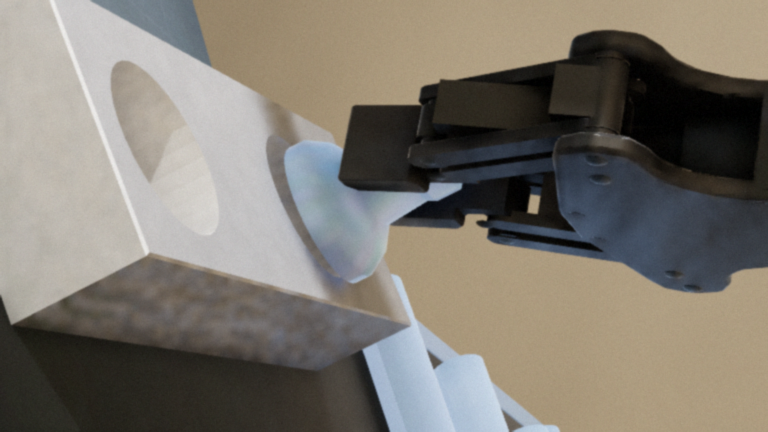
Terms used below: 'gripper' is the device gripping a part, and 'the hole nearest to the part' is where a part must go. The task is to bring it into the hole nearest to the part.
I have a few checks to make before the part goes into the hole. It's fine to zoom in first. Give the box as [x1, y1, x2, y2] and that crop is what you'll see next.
[180, 0, 520, 340]
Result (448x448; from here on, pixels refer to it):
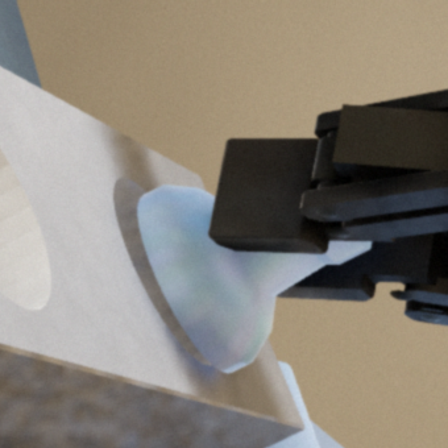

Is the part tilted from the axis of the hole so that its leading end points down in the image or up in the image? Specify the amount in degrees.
up, 0.2 deg
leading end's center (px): (188, 283)
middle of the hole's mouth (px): (168, 271)
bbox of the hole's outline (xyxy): [113, 177, 220, 365]
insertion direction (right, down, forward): [-0.87, 0.43, 0.23]
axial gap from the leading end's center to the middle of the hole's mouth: 3 mm
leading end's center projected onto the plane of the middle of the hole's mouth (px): (175, 289)
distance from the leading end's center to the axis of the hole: 4 mm
